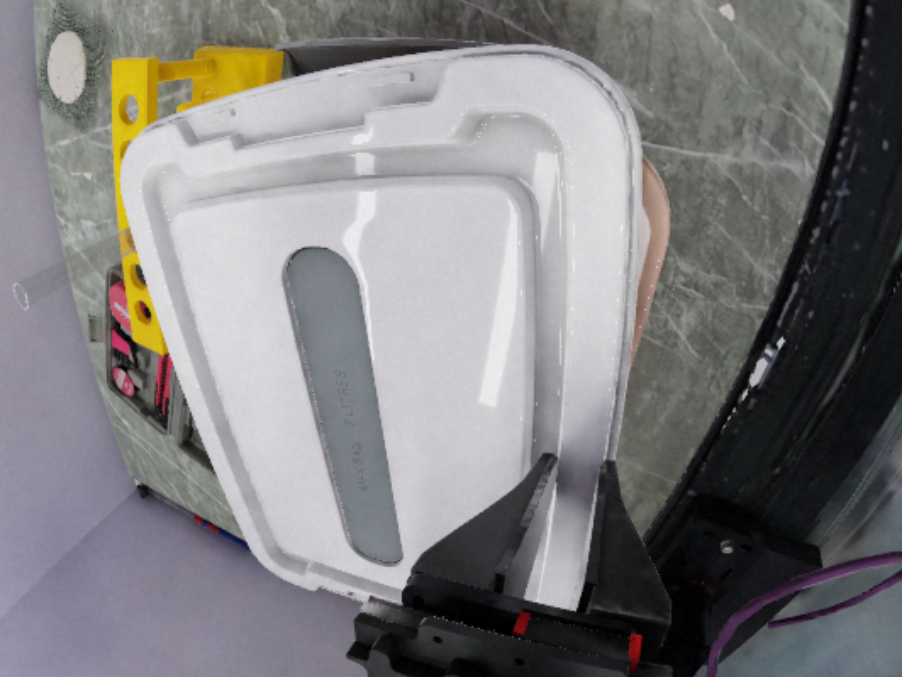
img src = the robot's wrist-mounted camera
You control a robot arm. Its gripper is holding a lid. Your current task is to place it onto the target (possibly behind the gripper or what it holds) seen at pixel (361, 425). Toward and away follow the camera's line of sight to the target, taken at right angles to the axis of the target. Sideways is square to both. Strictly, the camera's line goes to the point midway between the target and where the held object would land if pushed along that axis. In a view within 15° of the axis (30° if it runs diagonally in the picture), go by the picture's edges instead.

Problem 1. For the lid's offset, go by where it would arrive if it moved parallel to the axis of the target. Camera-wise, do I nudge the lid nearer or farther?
farther

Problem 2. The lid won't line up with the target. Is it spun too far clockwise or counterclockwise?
It's spun 11° too far counterclockwise.
